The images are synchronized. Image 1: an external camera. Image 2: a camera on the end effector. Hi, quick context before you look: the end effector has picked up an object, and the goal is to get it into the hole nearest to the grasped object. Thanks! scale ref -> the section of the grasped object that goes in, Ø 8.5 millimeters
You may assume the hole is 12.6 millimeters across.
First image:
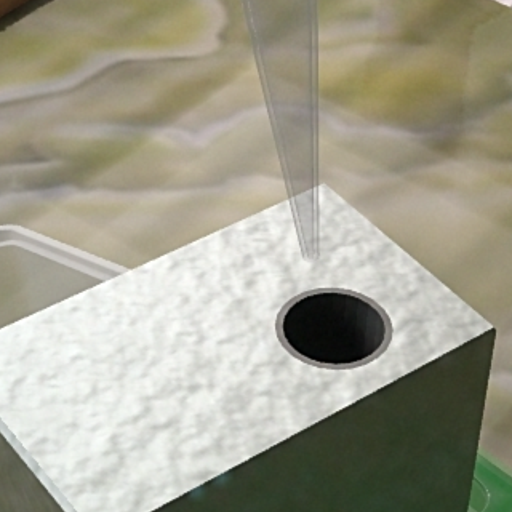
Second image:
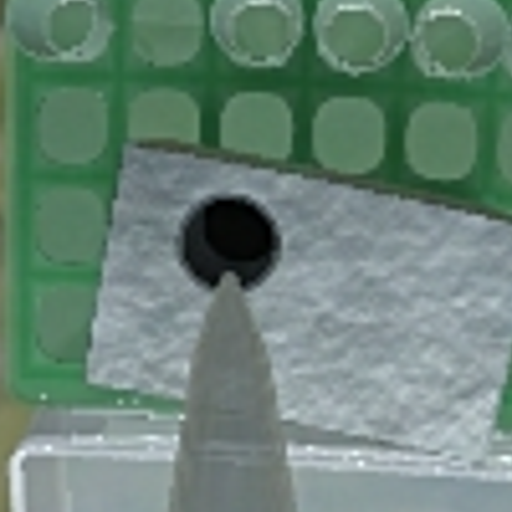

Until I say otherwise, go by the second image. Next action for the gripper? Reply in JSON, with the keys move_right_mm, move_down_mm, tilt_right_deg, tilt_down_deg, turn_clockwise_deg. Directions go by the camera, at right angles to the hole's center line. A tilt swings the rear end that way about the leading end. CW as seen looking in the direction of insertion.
{"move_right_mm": -0.6, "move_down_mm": -3.9, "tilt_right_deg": -3, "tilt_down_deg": -8, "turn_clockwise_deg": 0}
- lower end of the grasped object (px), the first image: [310, 256]
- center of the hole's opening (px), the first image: [333, 327]
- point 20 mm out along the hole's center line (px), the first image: [343, 202]
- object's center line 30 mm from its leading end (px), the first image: [285, 45]
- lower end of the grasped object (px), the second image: [229, 279]
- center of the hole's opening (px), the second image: [228, 244]
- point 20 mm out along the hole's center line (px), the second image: [219, 257]
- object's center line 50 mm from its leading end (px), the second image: [230, 408]
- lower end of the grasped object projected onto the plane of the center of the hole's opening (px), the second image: [232, 272]
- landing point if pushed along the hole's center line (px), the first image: [307, 314]
